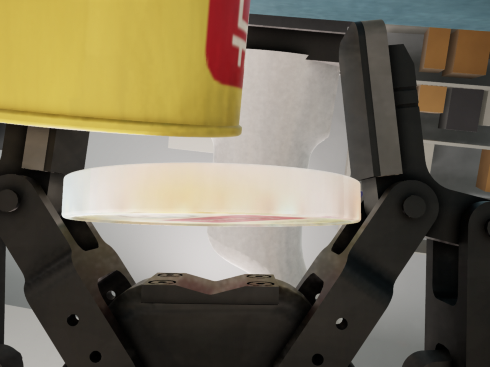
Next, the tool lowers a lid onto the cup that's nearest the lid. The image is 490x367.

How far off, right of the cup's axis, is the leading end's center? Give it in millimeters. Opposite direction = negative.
28

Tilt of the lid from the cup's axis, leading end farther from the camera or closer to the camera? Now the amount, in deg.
17 degrees farther

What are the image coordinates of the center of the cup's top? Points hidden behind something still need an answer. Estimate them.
[103, 122]

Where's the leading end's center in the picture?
[214, 185]

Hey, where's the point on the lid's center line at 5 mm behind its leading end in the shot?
[214, 205]

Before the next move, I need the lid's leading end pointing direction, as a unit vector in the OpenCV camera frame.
[0.01, -0.99, 0.12]

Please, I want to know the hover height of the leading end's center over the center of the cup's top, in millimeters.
13

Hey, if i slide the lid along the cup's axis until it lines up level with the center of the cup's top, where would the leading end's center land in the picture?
[219, 133]

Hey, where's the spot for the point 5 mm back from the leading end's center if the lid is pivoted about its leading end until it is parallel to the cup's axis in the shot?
[213, 205]
